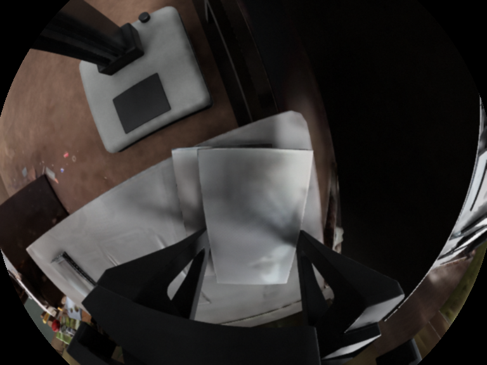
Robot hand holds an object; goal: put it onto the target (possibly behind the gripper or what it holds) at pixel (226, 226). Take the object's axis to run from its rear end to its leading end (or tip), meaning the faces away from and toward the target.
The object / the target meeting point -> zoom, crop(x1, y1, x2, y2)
crop(80, 90, 320, 330)
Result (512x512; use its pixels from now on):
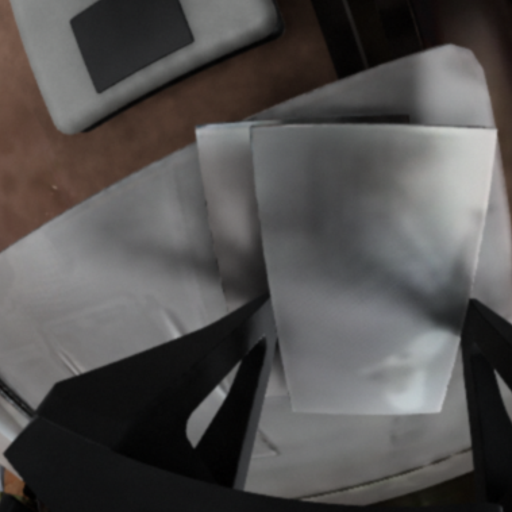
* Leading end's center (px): (370, 308)
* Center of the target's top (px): (312, 290)
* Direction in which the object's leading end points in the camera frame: [0.03, -0.41, 0.91]
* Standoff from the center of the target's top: 13.1 mm
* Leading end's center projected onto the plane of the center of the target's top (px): (362, 284)
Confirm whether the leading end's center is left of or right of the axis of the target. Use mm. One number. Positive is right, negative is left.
17.0
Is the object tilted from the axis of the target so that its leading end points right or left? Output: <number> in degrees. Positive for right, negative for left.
10
